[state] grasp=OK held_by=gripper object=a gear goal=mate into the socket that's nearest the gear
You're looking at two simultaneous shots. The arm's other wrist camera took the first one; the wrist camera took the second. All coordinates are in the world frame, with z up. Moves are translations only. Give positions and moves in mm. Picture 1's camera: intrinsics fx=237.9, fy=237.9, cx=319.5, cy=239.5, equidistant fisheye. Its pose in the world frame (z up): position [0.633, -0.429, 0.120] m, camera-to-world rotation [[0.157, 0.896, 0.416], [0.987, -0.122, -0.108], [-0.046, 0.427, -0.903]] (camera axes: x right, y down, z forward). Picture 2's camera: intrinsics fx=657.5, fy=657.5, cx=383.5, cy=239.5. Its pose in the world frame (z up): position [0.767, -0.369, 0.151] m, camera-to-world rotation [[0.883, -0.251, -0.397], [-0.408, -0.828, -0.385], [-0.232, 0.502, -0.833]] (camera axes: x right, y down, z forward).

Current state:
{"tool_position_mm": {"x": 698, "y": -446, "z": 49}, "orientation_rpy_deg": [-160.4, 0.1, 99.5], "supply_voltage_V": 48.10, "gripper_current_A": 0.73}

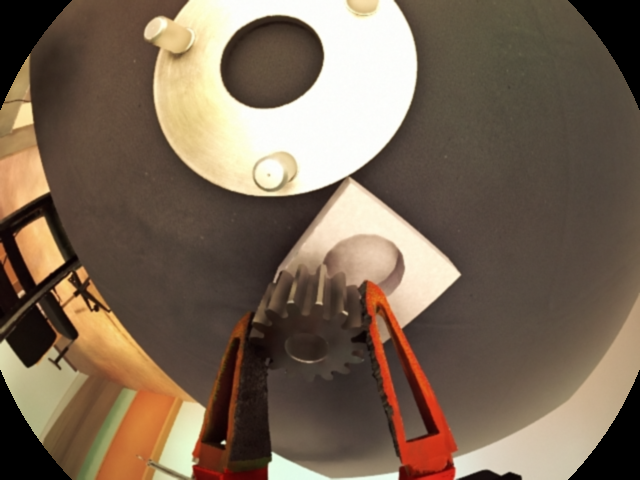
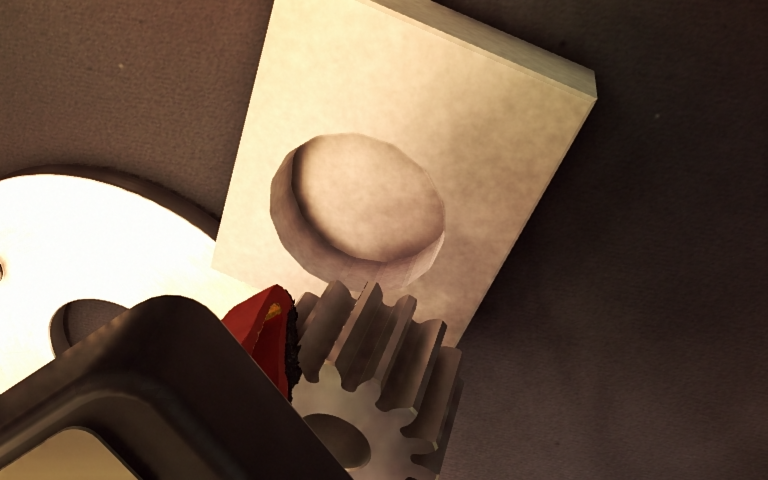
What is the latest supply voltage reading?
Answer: 48.10 V

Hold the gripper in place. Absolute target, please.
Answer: {"x": 698, "y": -446, "z": 49}
